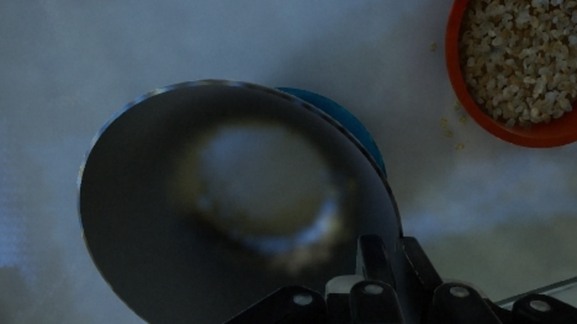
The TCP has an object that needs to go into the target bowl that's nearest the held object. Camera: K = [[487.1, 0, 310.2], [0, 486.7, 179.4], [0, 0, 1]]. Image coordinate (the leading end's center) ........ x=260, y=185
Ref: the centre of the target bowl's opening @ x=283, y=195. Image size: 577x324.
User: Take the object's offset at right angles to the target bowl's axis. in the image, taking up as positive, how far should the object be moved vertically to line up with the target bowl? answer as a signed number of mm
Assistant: -12 mm
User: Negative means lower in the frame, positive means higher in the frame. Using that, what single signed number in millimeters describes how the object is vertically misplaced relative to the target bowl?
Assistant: +12 mm
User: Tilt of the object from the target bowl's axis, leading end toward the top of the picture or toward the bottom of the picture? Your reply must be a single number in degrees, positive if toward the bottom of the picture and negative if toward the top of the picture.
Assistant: -11
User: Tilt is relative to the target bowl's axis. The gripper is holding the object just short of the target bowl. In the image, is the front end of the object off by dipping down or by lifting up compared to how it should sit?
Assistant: up
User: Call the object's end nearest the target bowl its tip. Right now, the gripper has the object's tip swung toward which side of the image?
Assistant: Right
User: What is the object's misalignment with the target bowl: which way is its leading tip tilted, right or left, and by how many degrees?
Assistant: Right, 14 degrees
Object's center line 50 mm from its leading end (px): x=231, y=243
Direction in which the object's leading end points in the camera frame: [0.11, -0.41, 0.91]
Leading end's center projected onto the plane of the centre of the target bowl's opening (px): x=257, y=173
